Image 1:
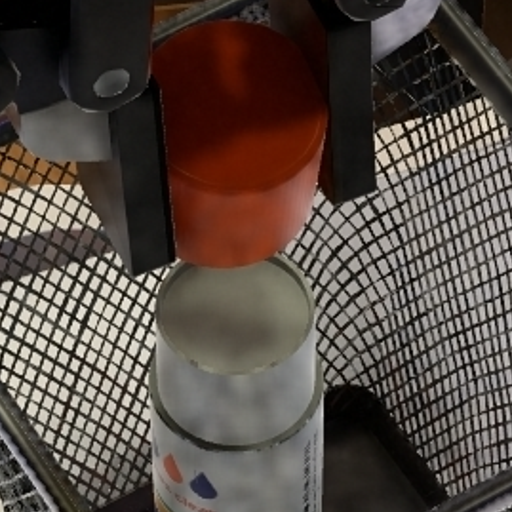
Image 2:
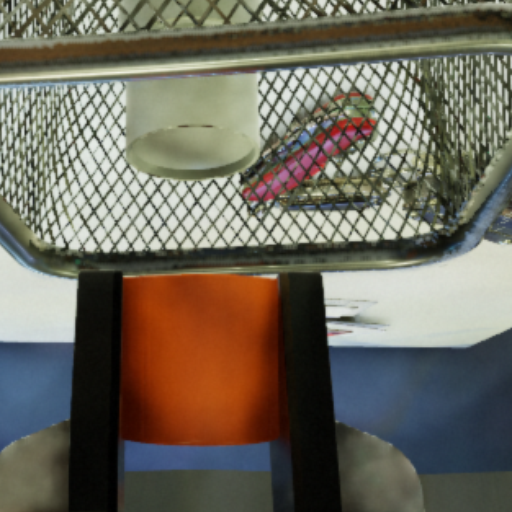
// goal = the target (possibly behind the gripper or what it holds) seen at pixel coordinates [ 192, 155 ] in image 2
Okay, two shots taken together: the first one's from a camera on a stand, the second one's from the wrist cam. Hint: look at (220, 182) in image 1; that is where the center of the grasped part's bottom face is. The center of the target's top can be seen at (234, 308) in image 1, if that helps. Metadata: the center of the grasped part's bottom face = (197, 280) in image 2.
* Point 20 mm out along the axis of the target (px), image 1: (233, 230)
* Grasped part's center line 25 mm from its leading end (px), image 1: (231, 104)
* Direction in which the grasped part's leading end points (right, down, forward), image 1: [-0.05, 0.38, 0.92]
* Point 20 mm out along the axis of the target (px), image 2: (194, 262)
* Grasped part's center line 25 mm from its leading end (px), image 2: (197, 435)
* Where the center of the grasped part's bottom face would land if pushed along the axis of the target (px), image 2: (195, 142)
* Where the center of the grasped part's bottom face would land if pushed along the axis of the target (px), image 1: (222, 280)
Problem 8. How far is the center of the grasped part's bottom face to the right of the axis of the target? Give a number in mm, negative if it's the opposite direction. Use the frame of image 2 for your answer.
0.6
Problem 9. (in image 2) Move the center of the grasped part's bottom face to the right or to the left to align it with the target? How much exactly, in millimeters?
Left, 0.6 mm
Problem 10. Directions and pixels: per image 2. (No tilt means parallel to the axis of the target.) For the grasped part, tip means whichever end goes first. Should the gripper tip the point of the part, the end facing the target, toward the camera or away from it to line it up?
Away from it
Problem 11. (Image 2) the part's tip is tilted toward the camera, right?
yes
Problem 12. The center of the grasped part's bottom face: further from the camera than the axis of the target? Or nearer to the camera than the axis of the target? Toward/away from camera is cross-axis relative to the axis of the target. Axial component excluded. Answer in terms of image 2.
Nearer
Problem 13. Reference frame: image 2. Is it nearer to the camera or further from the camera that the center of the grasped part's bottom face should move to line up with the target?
Further
